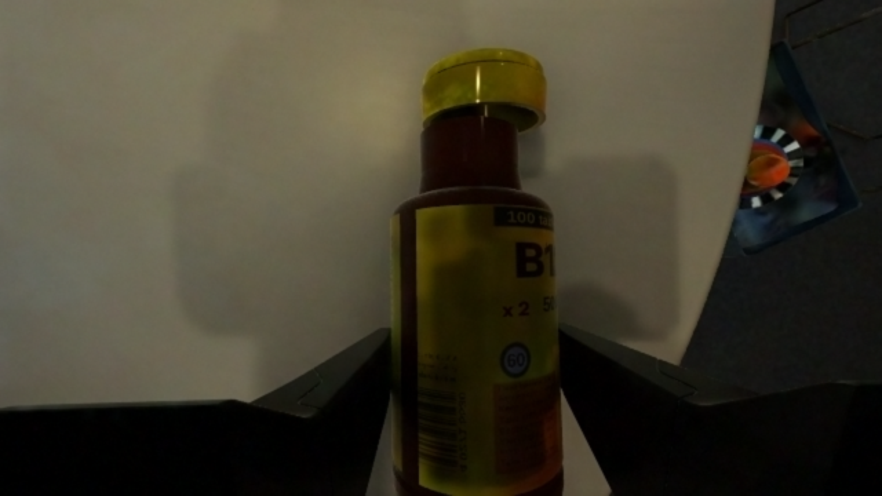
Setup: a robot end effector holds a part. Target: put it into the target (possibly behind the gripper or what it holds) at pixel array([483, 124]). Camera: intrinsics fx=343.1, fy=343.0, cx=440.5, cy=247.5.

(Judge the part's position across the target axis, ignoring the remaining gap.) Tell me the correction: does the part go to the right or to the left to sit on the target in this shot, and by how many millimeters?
To the right, 5 millimeters

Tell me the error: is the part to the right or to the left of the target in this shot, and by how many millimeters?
To the left, 5 millimeters

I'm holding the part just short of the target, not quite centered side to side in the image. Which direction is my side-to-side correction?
Rightward.

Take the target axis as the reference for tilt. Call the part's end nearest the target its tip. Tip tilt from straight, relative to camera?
7° away from the camera.

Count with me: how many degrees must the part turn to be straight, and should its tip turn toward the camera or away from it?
7 degrees, toward the camera.

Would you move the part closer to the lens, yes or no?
No

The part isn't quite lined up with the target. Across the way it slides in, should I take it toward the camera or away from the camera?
away

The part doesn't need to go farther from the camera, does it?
Yes, it does.
